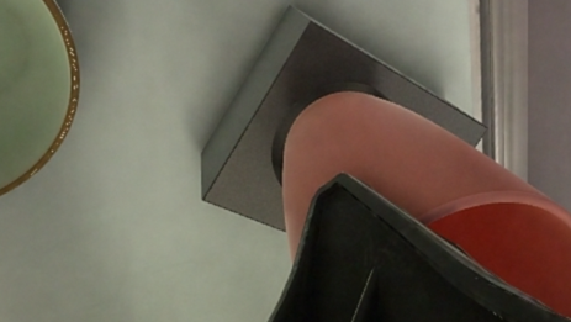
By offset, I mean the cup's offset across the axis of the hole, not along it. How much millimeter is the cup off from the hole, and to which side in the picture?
6.0 mm to the left
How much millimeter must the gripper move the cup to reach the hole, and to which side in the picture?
6.0 mm to the right
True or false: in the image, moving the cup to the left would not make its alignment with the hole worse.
False
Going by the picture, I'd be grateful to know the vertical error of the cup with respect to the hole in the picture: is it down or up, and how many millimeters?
Up, 12.4 mm
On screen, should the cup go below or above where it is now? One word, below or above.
below
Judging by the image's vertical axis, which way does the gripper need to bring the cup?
Down
